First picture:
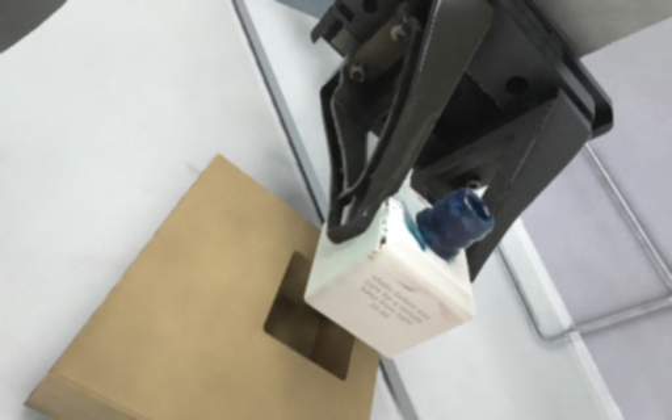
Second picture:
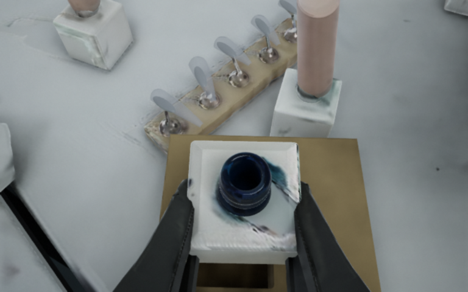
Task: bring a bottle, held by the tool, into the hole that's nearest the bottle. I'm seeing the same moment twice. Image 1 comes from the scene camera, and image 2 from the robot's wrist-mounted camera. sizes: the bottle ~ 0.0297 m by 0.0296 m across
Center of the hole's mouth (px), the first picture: (318, 312)
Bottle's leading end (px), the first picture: (353, 288)
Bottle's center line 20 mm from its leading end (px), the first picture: (407, 253)
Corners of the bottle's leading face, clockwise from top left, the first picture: (321, 223), (393, 278), (389, 362), (300, 302)
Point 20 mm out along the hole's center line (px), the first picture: (361, 289)
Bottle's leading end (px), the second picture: (242, 216)
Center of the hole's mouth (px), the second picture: (230, 243)
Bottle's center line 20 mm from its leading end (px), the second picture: (243, 199)
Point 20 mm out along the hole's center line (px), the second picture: (230, 226)
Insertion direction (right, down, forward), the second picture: [-0.01, 0.50, 0.86]
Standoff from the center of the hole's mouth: 0.0216 m
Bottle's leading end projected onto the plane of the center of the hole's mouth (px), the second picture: (240, 236)
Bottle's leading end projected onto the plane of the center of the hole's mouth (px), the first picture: (307, 313)

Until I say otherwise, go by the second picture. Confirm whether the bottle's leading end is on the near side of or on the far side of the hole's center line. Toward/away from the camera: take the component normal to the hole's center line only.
Far side

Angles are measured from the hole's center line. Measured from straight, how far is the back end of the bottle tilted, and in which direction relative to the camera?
6°, toward the camera

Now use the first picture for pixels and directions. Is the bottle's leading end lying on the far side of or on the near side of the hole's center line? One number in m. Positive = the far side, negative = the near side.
-0.0043
